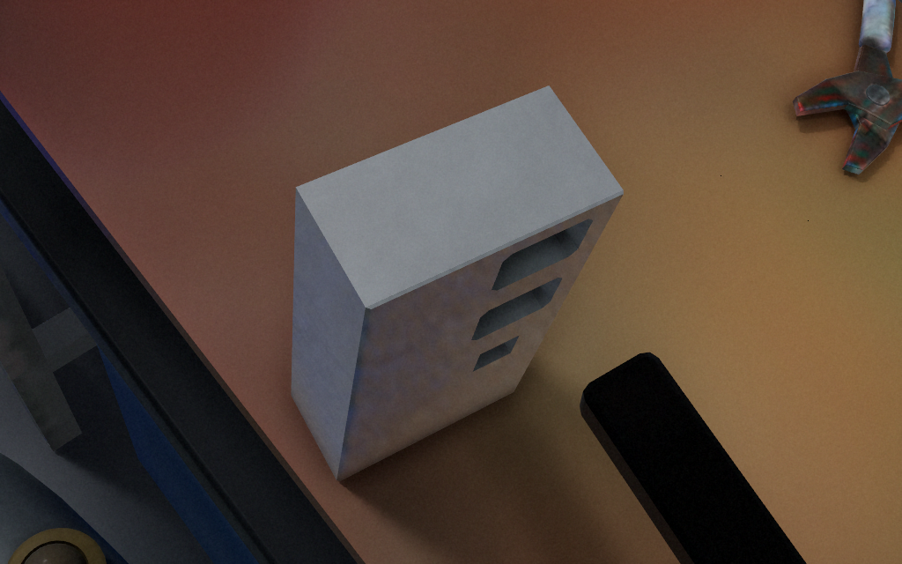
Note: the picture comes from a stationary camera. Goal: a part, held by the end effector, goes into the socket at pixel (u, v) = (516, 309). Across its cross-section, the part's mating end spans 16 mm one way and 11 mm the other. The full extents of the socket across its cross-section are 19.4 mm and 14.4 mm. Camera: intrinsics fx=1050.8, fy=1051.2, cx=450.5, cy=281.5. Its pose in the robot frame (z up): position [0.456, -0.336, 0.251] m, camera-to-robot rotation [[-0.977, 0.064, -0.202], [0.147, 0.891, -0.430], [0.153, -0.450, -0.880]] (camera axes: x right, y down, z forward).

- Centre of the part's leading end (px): (611, 375)
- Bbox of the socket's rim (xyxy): [469, 274, 564, 343]
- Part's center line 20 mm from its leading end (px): (675, 467)
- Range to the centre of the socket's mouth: 21.1 cm
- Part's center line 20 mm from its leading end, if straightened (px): (673, 469)
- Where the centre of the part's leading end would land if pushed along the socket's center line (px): (546, 275)

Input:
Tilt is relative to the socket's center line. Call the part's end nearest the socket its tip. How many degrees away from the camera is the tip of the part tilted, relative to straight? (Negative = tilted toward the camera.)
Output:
3°

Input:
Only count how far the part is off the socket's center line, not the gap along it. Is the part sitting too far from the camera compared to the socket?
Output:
No

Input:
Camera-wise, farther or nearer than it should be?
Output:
Nearer

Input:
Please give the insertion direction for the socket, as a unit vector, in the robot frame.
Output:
[0.37, -0.93, 0.00]

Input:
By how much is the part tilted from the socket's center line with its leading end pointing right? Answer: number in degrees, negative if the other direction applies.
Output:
-1

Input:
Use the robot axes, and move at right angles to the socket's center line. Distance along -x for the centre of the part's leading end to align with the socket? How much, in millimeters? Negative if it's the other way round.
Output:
-3.8

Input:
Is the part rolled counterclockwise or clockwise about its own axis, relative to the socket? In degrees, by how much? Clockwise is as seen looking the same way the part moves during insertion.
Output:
10 degrees counterclockwise

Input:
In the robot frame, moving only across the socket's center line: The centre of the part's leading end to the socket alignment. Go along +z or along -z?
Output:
-z

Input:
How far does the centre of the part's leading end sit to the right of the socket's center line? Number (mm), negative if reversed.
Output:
8.4

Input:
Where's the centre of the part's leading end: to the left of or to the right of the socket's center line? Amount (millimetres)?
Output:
8.4 mm right

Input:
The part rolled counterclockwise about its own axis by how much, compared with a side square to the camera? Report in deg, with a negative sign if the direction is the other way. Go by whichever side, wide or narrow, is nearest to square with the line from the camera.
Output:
-16

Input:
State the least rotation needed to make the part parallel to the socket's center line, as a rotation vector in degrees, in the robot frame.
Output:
[-3, -1, 0]
